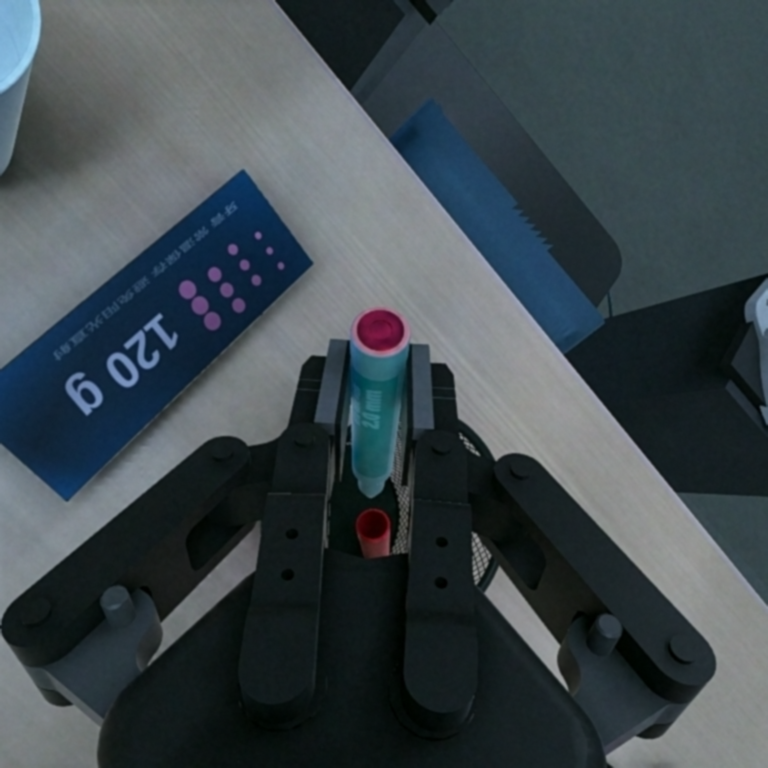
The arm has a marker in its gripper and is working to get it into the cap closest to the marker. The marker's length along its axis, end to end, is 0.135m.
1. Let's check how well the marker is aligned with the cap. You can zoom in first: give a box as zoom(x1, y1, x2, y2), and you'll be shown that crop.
zoom(330, 440, 440, 550)
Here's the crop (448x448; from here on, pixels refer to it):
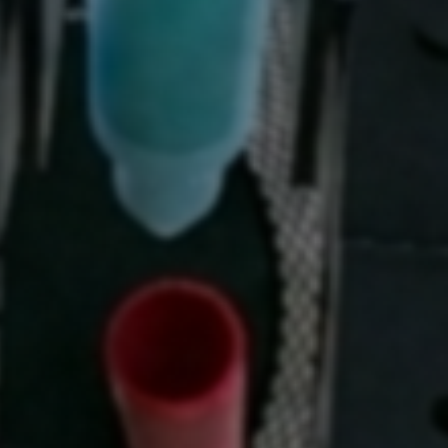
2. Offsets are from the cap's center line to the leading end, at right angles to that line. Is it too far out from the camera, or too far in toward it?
Too far out from the camera, 2.4 mm.
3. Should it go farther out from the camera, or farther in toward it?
Farther in toward the camera, 2.4 mm.
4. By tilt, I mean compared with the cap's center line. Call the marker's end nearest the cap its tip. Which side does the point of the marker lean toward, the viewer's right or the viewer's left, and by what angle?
The viewer's left, 3°
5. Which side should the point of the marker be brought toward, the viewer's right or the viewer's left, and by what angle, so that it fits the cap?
The viewer's right, 3°
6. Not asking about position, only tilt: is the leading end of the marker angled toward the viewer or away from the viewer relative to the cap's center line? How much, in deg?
5° away
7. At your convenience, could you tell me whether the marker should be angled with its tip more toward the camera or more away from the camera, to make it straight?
Toward
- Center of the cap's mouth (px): (174, 345)
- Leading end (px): (165, 223)
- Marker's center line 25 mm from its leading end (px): (169, 143)
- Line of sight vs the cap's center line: 21°
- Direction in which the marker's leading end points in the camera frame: [-0.04, 0.48, 0.88]
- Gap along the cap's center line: 31.1 mm
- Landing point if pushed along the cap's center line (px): (177, 325)
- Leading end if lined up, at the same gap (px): (162, 244)
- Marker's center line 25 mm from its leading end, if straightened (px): (153, 126)
